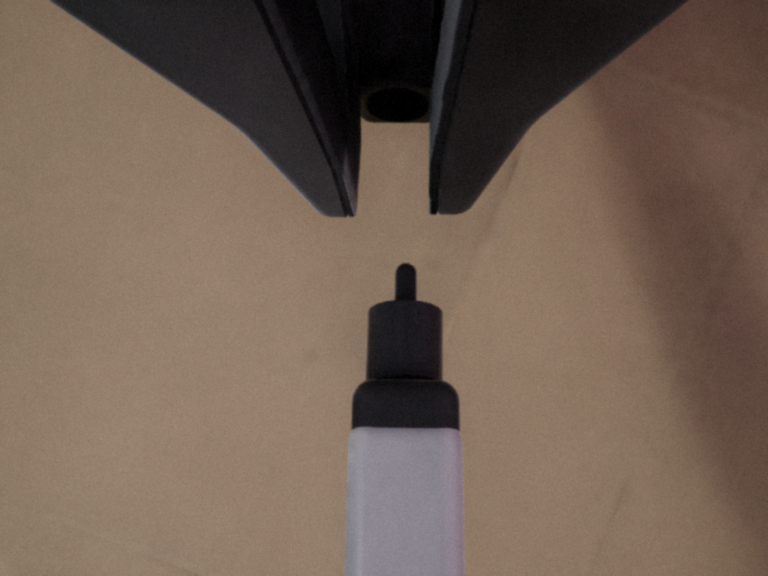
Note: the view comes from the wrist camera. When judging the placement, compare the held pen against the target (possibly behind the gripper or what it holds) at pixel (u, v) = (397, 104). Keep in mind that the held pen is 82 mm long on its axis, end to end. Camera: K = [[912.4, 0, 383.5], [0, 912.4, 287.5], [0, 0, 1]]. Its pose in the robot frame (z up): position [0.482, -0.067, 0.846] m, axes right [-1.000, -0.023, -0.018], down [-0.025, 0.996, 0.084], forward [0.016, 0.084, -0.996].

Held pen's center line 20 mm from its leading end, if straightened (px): (402, 419)
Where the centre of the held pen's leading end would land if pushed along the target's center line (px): (410, 94)

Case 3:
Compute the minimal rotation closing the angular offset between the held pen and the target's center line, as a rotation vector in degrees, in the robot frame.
[-10, 0, -1]

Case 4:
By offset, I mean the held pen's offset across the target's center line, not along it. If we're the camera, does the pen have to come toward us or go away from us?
away from us

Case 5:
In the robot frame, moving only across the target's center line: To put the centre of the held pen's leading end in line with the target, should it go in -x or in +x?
+x
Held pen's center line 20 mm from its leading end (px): (405, 415)
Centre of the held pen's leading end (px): (406, 263)
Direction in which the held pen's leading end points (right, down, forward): [0.02, -0.93, 0.37]

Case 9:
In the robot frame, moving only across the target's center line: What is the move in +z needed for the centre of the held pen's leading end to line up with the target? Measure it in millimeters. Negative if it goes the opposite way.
-3

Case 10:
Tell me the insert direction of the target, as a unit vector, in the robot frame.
[0.00, -0.96, -0.29]

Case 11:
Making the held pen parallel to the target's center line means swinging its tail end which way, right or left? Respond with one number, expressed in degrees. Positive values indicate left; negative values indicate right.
0.7

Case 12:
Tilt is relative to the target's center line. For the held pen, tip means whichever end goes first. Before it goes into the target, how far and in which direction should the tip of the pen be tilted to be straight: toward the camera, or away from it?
9.7° toward the camera

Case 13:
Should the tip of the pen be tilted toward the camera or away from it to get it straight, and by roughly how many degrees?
Toward the camera, 9.7°

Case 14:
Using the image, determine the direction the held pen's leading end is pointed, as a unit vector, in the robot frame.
[0.01, -0.89, -0.45]
